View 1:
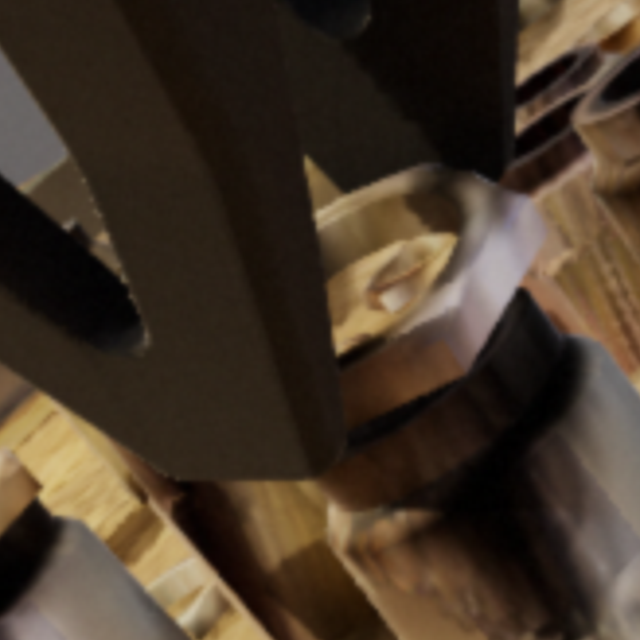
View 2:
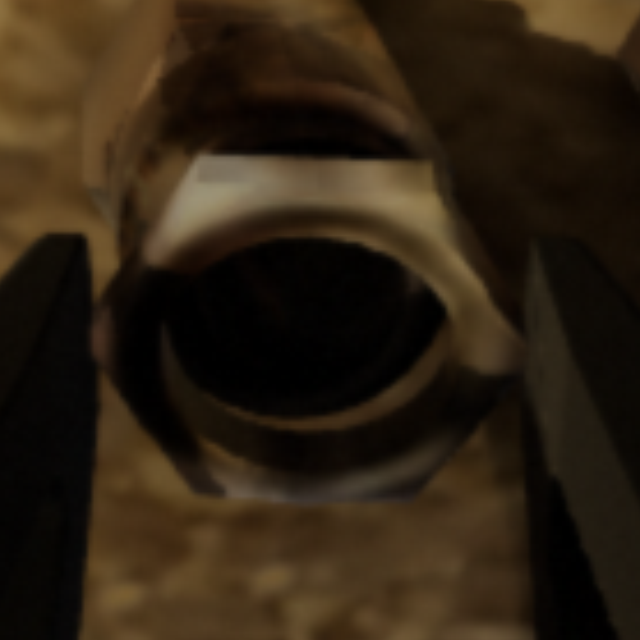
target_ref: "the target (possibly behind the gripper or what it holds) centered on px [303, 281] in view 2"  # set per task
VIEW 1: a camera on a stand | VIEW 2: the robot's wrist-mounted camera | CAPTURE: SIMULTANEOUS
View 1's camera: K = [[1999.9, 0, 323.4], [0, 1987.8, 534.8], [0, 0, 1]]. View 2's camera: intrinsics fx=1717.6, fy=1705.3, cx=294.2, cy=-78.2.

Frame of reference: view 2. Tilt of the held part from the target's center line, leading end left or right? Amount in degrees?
11° right
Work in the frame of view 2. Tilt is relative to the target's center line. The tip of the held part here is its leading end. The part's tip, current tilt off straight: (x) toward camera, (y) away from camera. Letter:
x
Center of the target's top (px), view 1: [411, 375]
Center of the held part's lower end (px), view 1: [369, 321]
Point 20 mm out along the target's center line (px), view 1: [246, 158]
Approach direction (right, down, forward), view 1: [0.59, 0.75, 0.29]
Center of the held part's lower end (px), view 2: [309, 319]
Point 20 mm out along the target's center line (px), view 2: [347, 428]
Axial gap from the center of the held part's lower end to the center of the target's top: 5.3 mm
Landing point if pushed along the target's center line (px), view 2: [299, 285]
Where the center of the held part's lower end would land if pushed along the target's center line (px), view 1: [412, 377]
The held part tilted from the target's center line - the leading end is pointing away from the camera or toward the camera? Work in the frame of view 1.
Away
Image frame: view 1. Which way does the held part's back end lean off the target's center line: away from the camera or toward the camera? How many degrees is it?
14° toward
